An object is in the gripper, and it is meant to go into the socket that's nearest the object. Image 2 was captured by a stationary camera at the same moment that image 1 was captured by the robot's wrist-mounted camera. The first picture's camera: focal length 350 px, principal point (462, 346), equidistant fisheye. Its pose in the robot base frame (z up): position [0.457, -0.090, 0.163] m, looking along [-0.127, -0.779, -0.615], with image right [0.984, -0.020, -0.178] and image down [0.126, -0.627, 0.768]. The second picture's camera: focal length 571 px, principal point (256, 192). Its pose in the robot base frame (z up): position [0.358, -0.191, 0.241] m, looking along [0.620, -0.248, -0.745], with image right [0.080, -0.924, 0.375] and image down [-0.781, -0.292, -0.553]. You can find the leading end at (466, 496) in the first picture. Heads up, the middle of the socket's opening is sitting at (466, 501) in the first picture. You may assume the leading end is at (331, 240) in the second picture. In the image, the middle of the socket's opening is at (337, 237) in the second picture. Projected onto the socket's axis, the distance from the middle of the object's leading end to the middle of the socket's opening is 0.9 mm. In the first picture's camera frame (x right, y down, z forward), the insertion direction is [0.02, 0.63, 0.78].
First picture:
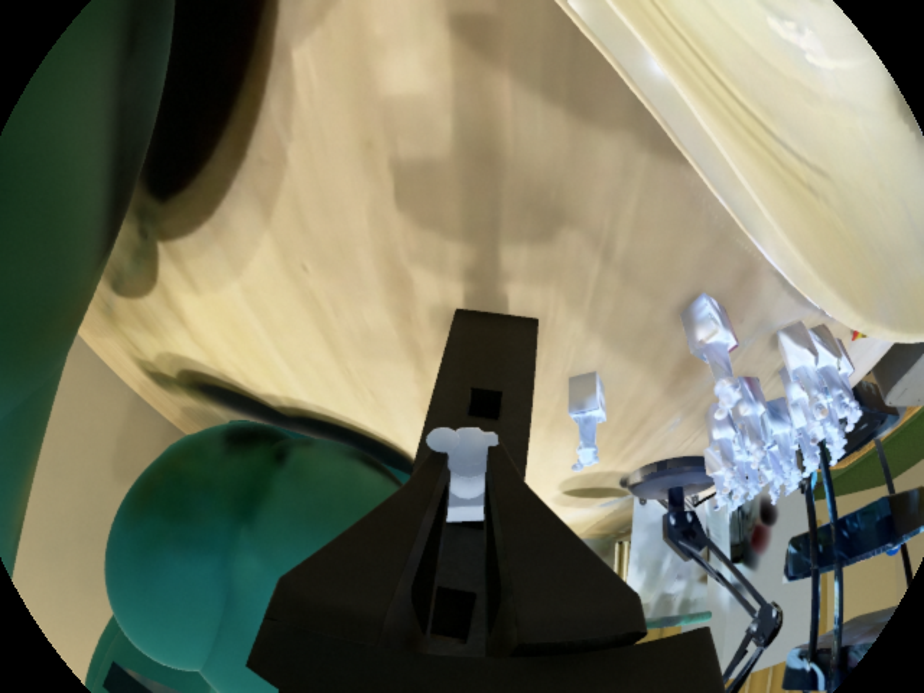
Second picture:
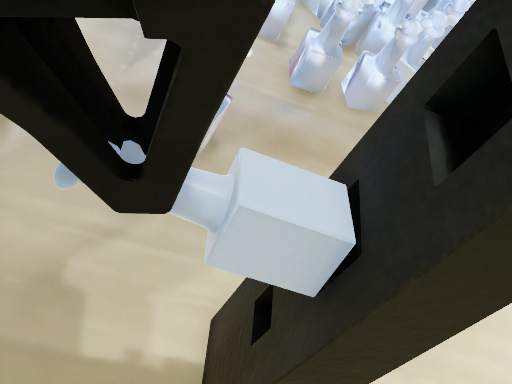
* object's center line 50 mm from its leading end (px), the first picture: (468, 463)
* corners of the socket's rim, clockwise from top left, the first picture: (445, 472), (496, 481), (488, 530), (434, 521)
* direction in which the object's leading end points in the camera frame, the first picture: [0.00, 0.61, 0.79]
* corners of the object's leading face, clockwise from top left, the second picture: (347, 184), (357, 243), (314, 299), (309, 239)
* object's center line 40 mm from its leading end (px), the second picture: (197, 196)
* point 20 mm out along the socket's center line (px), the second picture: (271, 217)
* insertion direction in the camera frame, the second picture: [0.92, 0.29, 0.25]
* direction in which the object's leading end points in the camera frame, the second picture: [0.92, 0.32, 0.24]
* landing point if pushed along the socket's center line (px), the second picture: (333, 241)
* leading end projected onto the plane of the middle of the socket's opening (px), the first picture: (466, 497)
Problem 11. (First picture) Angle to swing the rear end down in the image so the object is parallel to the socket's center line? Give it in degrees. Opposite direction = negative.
-1
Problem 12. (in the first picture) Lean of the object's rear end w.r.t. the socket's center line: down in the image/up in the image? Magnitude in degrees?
down, 1°
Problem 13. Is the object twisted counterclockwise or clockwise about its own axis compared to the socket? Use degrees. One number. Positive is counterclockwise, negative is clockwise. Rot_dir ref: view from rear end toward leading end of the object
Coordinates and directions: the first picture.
13
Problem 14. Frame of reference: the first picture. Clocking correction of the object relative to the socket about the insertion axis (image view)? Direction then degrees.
CW 13 deg
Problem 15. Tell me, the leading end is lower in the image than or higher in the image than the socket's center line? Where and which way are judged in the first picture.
higher
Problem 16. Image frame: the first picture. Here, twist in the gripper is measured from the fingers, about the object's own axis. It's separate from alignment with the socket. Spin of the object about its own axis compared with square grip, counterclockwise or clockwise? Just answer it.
counterclockwise
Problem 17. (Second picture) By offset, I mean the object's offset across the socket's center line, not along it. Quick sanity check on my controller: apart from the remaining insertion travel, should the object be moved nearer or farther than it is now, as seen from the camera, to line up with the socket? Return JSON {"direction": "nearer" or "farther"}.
{"direction": "nearer"}
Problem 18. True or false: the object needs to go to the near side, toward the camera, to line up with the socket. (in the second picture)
True
